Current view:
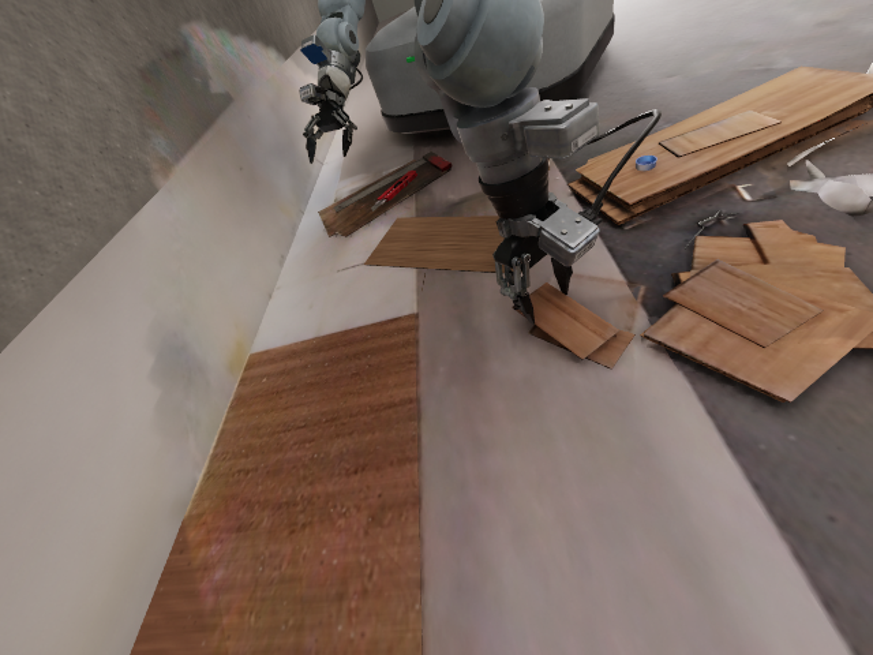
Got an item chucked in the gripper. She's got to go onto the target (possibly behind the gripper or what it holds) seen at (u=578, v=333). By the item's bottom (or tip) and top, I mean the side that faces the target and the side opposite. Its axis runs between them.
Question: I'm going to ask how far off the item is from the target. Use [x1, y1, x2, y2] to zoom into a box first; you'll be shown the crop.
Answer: [480, 190, 720, 430]
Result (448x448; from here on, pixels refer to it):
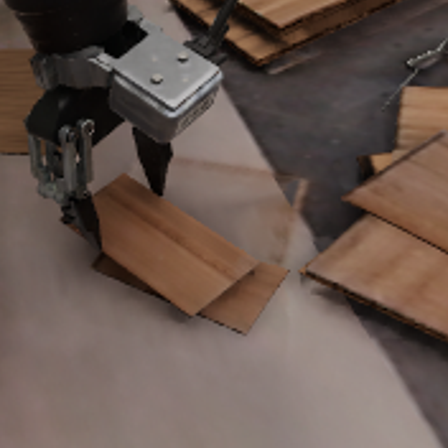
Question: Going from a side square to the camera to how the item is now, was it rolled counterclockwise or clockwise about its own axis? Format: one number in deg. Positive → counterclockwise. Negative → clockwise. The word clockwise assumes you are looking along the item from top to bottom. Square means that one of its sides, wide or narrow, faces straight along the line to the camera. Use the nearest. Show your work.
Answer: Across its bottom, its midline runs from (89, 195) to (229, 293)
Square to the camera, that would run from (70, 222) to (246, 260)
So it's rolled about 28° clockwise
Answer: -28
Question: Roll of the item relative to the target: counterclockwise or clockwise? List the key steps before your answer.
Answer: Across its bottom, its midline runs from (89, 195) to (229, 293)
Matched to the target, that would run from (81, 203) to (237, 283)
So it's rolled about 9° clockwise
Answer: Clockwise
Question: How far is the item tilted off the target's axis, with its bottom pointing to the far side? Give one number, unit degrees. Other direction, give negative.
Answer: +7
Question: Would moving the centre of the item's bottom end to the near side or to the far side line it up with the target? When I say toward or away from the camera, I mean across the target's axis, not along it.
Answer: Near side
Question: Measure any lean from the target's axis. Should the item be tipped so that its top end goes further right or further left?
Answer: left
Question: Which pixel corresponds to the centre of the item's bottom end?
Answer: (154, 241)
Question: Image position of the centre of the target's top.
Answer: (183, 268)
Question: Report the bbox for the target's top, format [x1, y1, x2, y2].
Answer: [92, 221, 287, 332]
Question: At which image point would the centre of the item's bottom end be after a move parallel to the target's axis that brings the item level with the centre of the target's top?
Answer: (155, 257)
